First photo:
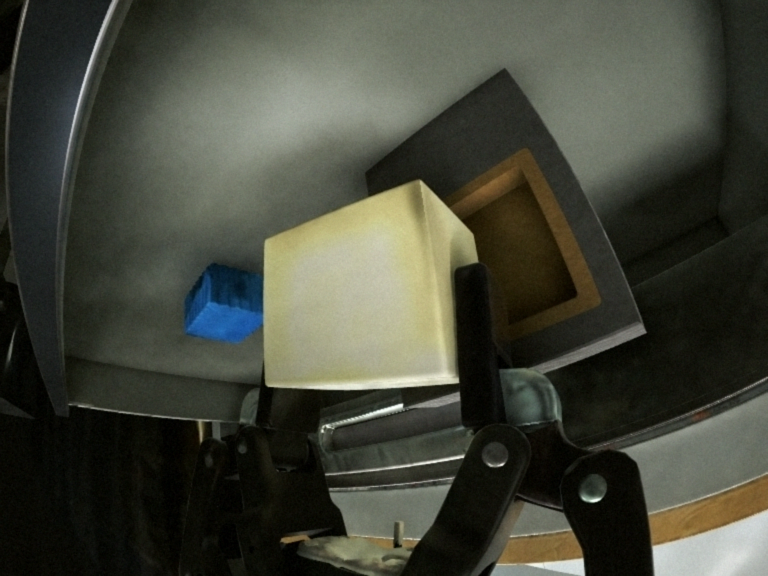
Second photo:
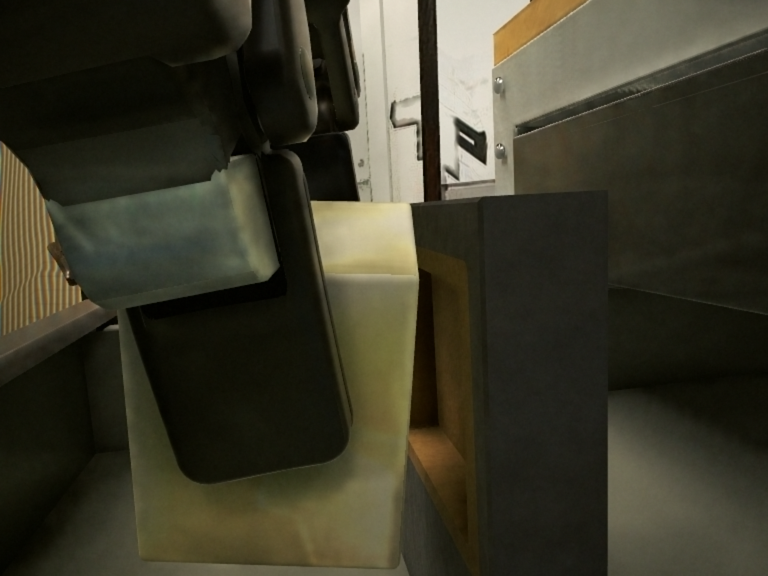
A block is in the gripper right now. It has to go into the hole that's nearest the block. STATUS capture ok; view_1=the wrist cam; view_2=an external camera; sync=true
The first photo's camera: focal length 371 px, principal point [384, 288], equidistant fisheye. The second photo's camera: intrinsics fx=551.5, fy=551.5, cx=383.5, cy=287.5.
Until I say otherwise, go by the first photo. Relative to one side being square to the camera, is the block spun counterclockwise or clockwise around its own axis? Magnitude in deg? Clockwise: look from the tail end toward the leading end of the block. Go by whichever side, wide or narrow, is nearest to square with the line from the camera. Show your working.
Across its leading end, its midline runs from [402, 252] to [413, 388]
Square to the camera, that would run from [427, 251] to [387, 384]
So it's rolled about 24° counterclockwise
Answer: 24° counterclockwise
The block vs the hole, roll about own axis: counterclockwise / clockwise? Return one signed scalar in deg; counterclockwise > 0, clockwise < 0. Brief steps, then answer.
Across its leading end, its midline runs from [402, 252] to [413, 388]
Matched to the hole, that would run from [392, 256] to [424, 386]
So it's rolled about 10° clockwise
Answer: -10
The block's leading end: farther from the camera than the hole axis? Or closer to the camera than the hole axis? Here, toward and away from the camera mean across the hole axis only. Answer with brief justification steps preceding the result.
The first photo: leading end at [407, 317], hole at [472, 263]
The second photo: leading end at [406, 351], hole at [423, 373]
Let g be the gap along the axis, d the offset away from the first photo's camera, and s the offset downward in the first photo
s ≈ 24.2 mm
In the first photo it looks 9.8 mm out along the axis: 0.58 g + 0.8 d - 0.14 s = 9.8
In the second photo it looks 2.5 mm out along the axis: 0.97 g - 0.12 d - 0.19 s = 2.5
Solving: g = 8.6 mm, d = 10.3 mm
Answer: farther
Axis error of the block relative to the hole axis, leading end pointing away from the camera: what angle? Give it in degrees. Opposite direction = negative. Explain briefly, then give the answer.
If it were straight, the block would be seen about 42° from end-on
It's seen about 29° from end-on
Its tail end leans 42 - 29 = 13° closer to the camera, so its leading end points farther from the camera
Answer: 13
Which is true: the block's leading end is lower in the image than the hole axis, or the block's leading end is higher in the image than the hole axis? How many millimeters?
24.2 mm lower
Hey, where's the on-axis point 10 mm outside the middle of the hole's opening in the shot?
[455, 253]
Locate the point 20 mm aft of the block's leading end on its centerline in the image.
[375, 307]
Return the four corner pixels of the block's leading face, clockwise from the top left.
[339, 270], [476, 232], [496, 379], [345, 393]
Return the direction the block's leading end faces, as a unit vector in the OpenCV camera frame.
[0.52, 0.21, 0.83]
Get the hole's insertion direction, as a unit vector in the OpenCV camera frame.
[0.69, 0.23, 0.69]
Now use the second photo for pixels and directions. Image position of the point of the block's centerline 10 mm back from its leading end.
[351, 348]
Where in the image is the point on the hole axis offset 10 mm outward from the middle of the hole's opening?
[380, 377]
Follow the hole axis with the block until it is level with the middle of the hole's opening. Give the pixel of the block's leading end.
[452, 347]
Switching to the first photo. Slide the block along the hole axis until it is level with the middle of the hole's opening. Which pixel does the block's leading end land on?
[424, 322]
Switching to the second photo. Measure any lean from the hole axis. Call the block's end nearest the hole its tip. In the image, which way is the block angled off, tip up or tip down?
Tip down
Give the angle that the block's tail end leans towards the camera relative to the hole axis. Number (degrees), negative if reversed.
-9
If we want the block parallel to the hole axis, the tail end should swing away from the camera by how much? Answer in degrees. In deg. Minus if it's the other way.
-9
